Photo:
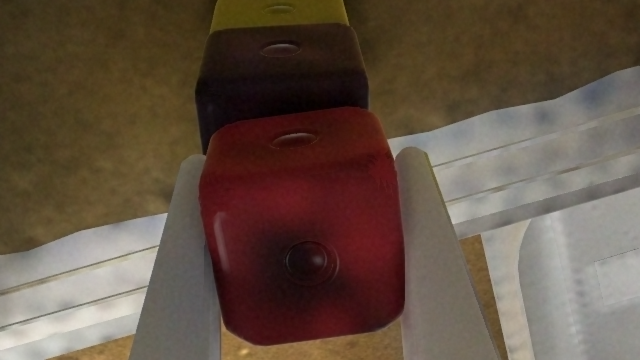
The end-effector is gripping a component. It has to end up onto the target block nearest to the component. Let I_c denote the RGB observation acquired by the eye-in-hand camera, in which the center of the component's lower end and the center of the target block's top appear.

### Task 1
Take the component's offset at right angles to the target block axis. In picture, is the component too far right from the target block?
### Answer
Yes
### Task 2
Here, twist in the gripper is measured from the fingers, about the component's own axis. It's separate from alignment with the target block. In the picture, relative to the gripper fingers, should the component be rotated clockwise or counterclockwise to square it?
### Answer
It should be rotated clockwise.
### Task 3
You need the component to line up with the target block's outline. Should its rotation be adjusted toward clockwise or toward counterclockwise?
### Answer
It should be adjusted toward clockwise.
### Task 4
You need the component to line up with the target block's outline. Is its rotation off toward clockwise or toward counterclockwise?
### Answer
It's off toward counterclockwise.
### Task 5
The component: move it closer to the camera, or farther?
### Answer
Closer
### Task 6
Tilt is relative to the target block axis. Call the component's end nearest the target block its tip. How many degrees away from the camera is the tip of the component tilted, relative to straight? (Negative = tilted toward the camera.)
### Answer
7°
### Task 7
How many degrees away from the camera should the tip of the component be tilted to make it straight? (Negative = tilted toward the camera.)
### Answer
-7°
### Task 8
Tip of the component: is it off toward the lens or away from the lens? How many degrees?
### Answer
Away from the lens, 7°
